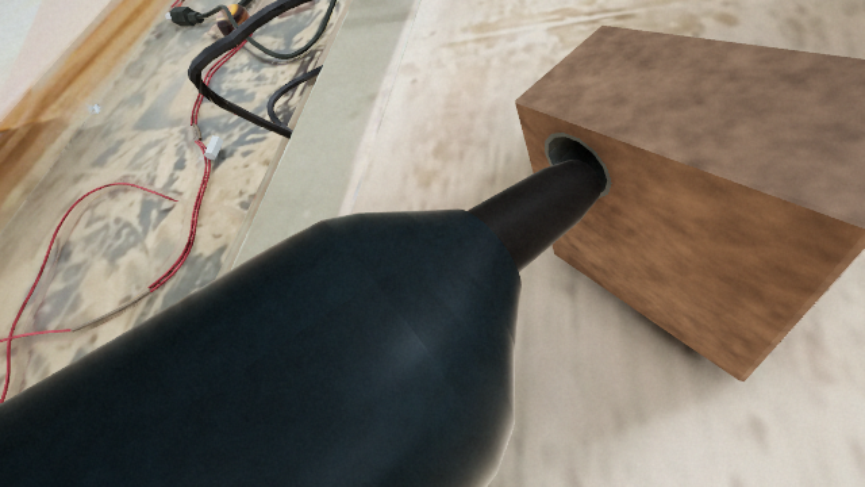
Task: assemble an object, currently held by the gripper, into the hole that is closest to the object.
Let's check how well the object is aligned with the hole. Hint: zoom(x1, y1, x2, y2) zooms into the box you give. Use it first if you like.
zoom(300, 10, 650, 360)
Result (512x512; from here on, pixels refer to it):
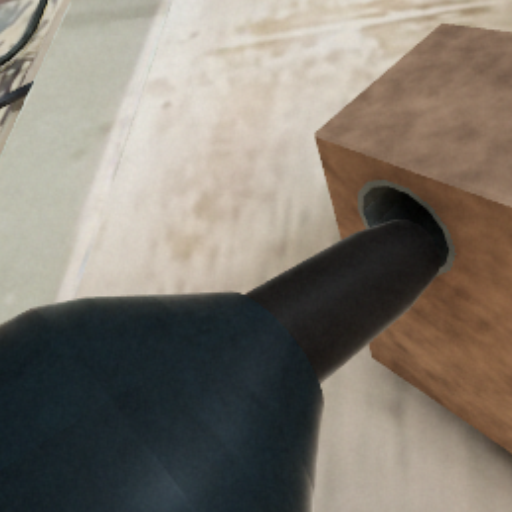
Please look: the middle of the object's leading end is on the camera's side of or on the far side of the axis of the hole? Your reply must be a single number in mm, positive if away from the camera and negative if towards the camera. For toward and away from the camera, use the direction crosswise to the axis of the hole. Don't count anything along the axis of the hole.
-0.6
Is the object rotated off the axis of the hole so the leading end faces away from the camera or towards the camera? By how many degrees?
Away, 13°
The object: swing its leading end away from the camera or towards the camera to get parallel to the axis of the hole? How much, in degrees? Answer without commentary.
Towards, 13°
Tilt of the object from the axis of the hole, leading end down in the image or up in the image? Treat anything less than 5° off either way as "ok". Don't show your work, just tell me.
Down
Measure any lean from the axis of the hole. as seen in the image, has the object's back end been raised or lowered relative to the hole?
it's been raised.
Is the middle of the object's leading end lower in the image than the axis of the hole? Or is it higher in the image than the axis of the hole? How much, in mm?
Lower, 2.8 mm
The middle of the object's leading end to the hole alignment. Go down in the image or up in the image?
Up
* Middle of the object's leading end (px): [409, 251]
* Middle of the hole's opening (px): [403, 229]
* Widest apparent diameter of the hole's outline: 106 px
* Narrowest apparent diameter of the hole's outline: 56 px
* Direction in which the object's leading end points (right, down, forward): [0.80, -0.52, 0.31]
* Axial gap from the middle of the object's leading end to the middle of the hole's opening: 2.1 mm
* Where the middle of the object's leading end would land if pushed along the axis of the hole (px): [419, 242]
